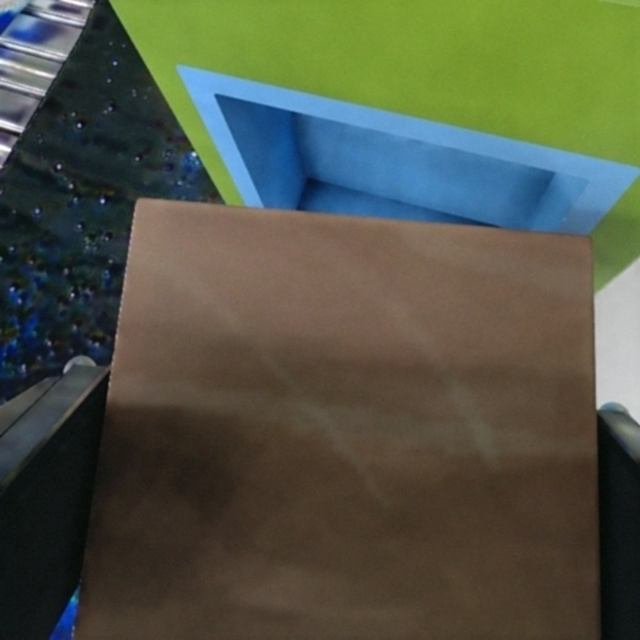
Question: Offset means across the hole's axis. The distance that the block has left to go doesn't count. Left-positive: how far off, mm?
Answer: 4 mm
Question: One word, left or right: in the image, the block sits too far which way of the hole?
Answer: left
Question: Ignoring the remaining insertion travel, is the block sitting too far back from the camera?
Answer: No.
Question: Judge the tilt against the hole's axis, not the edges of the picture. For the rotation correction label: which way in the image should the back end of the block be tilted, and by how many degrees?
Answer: Left, 15°
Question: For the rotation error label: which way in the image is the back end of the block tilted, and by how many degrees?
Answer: Right, 15°
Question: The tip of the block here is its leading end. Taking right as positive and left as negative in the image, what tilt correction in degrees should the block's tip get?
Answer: 15°
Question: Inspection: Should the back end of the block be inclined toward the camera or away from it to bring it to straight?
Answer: The back end should be inclined 2° toward the camera.
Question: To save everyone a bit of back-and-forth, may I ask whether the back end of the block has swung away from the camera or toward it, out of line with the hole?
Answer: Away
